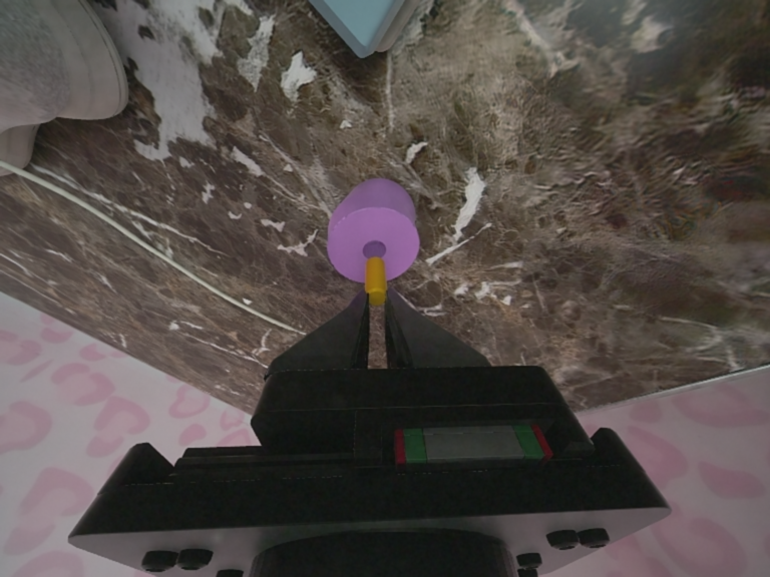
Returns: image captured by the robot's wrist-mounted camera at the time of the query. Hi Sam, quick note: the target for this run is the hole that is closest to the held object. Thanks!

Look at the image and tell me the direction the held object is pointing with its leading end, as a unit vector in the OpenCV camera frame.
[-0.05, -0.63, 0.78]
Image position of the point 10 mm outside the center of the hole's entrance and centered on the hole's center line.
(376, 260)
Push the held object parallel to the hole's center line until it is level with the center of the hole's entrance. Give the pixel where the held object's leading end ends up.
(373, 256)
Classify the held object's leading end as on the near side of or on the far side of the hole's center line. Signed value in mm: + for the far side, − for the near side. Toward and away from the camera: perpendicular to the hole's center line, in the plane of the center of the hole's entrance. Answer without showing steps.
4
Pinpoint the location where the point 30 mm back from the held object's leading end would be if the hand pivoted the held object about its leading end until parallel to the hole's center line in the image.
(381, 300)
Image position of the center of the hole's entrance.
(374, 250)
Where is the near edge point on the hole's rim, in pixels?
(372, 240)
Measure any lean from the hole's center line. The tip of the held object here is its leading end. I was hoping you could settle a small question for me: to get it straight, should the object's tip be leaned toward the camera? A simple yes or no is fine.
Yes
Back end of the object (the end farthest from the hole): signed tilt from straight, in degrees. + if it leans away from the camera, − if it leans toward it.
-7°
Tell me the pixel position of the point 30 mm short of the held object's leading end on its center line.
(376, 295)
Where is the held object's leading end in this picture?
(375, 264)
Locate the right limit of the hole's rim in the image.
(386, 248)
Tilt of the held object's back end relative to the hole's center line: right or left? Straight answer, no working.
left
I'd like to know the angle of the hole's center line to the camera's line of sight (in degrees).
37°
